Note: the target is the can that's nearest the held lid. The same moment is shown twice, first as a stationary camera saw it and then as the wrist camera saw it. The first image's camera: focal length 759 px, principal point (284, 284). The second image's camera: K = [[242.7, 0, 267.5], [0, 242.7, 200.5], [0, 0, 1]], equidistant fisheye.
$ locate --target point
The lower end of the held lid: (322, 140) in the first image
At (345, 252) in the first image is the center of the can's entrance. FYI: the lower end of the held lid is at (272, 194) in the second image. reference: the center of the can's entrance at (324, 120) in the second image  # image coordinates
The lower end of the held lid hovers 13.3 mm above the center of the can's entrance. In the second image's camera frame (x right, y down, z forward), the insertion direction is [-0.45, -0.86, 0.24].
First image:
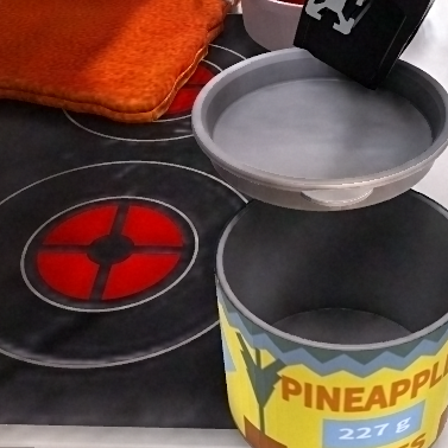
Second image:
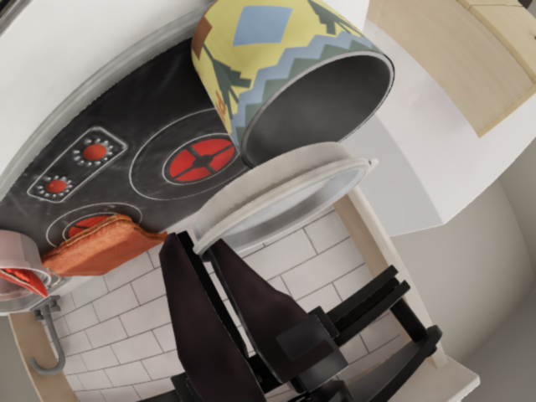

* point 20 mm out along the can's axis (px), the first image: (348, 184)
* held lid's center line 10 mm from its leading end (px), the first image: (322, 106)
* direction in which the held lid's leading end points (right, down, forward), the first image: [0.02, 0.72, 0.69]
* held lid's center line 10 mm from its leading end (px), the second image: (286, 220)
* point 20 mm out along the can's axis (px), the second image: (355, 168)
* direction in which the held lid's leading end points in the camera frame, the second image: [-0.46, -0.86, 0.24]
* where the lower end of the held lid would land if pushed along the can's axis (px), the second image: (255, 162)
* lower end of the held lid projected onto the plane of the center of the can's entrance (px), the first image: (321, 183)
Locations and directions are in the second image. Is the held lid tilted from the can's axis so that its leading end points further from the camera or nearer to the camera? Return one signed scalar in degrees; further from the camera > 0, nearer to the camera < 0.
0
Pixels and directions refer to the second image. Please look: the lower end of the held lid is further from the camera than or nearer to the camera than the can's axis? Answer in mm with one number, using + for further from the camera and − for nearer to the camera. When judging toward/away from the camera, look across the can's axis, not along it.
0
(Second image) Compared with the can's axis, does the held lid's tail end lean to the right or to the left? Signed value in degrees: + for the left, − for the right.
0
